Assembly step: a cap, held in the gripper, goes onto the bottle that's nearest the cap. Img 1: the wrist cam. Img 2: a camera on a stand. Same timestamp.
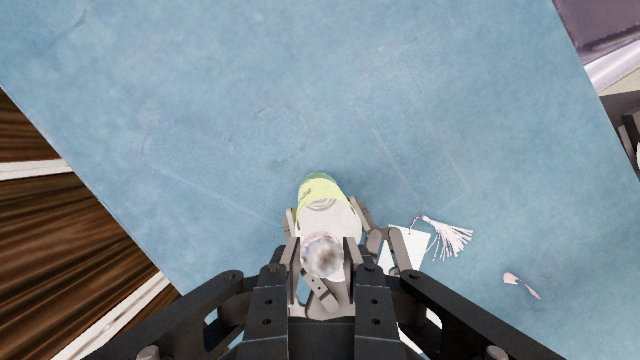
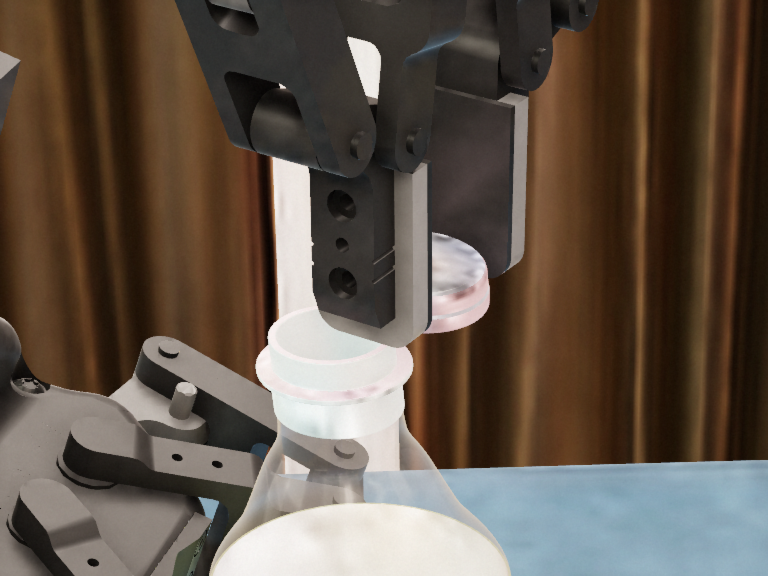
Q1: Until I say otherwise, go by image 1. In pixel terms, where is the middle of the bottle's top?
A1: (337, 265)

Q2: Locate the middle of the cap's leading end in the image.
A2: (321, 252)

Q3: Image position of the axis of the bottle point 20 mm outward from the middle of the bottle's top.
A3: (340, 282)

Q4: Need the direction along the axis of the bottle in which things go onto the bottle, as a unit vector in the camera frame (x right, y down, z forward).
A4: [-0.01, -0.16, 0.99]

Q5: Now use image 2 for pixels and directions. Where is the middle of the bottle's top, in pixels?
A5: (330, 332)

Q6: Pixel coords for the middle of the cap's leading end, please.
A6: (417, 297)

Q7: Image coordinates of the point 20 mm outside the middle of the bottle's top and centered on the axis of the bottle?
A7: (328, 241)

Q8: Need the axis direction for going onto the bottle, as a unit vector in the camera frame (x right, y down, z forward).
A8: [0.02, 0.88, 0.47]

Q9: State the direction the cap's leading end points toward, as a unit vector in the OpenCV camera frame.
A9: [-0.06, 0.87, 0.49]

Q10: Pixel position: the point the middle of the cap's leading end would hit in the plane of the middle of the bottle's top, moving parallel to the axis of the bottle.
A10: (417, 326)

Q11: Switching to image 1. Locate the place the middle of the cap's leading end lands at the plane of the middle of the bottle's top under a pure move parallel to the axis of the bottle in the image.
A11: (321, 247)

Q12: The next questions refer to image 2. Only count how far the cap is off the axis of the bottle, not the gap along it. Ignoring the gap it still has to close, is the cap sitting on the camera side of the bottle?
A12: No

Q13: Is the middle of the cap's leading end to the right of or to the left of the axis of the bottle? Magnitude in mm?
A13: 17.0 mm right

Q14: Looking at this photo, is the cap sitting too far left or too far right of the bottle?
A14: It's sitting too far right.

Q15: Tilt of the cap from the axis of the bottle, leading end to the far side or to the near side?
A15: far side

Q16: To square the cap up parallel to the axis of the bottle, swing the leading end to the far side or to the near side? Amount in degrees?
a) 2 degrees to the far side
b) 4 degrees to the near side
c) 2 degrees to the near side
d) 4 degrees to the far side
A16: c

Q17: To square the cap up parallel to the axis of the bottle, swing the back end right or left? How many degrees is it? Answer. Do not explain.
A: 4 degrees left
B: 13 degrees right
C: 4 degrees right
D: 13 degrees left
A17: A

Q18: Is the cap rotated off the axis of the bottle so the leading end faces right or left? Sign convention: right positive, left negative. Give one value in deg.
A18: -4

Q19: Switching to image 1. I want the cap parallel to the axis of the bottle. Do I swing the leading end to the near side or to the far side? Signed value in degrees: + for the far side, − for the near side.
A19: -5

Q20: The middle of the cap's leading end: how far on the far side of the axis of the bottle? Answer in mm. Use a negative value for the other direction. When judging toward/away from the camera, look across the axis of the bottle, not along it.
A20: -14.0

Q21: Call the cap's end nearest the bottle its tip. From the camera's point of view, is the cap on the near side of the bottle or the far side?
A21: The near side.
